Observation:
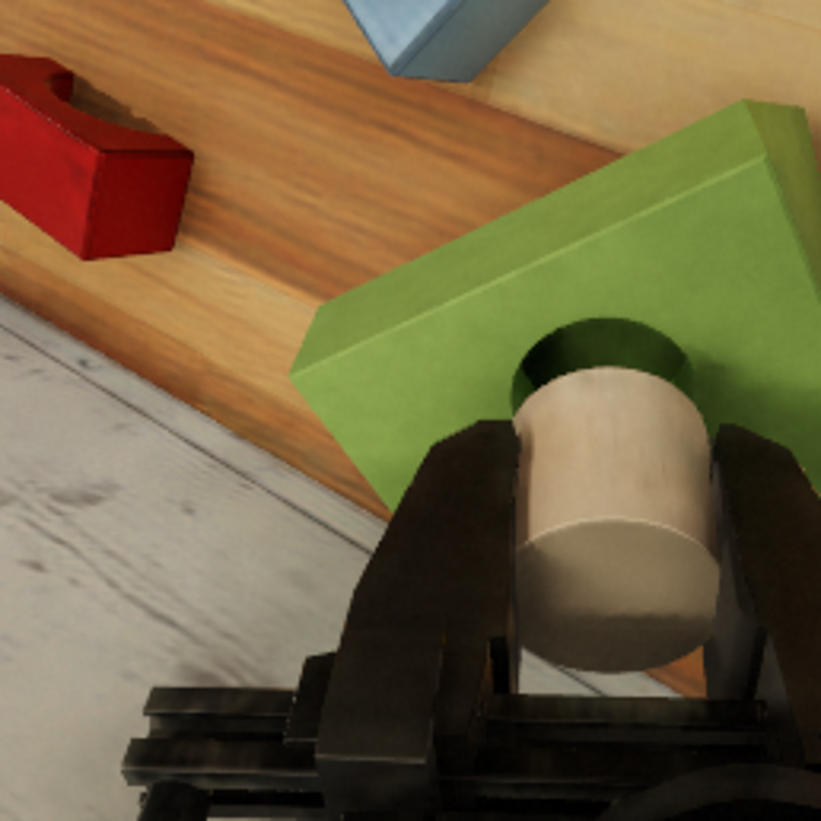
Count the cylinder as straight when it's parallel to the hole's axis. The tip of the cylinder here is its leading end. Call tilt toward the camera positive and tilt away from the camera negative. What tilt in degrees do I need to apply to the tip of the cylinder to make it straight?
-4.1°
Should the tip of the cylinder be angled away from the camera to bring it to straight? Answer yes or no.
yes
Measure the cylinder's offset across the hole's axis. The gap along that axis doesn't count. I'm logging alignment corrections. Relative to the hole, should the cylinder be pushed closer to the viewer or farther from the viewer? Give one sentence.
It should be pushed farther from the viewer.
